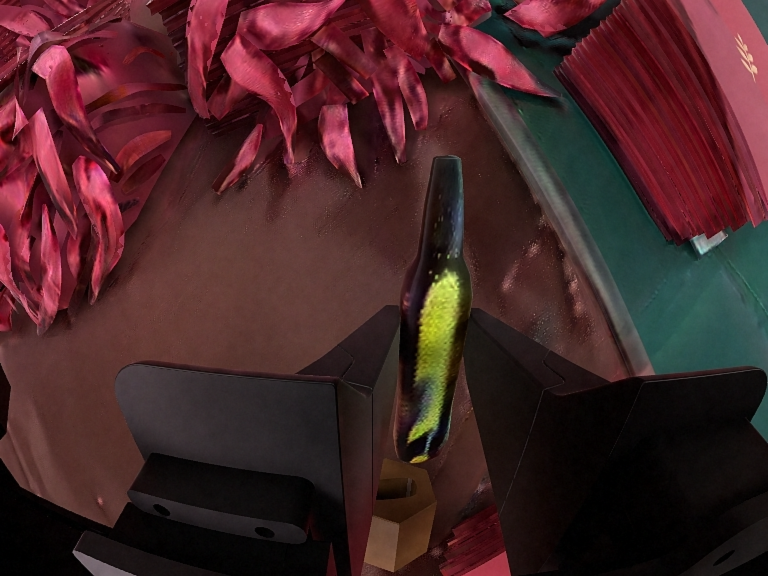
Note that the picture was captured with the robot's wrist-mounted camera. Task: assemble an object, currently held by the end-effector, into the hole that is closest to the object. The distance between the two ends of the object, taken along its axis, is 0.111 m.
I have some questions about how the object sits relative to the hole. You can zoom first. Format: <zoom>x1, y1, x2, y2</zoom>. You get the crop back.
<zoom>300, 200, 610, 510</zoom>
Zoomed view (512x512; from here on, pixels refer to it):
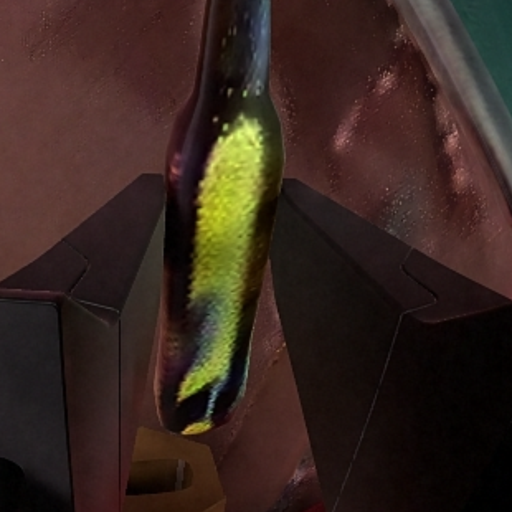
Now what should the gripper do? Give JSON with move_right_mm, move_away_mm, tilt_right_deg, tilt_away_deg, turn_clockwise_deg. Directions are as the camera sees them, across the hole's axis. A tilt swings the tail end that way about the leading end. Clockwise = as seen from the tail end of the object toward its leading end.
{"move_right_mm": -8.9, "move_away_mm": -2.4, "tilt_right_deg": 0, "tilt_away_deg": 15, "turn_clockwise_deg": 0}
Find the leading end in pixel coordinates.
(194, 426)
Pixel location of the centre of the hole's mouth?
(151, 476)
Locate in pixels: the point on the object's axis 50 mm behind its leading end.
(214, 274)
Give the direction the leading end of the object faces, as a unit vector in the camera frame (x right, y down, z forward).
[-0.01, 0.84, 0.54]
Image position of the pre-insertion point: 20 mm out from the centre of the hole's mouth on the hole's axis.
(156, 418)
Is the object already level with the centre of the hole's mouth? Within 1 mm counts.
No
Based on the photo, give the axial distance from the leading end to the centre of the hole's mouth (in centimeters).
1.64 cm
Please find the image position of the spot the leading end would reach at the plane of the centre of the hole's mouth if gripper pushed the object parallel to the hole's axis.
(188, 472)
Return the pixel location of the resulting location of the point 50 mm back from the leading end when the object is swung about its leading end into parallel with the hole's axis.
(215, 236)
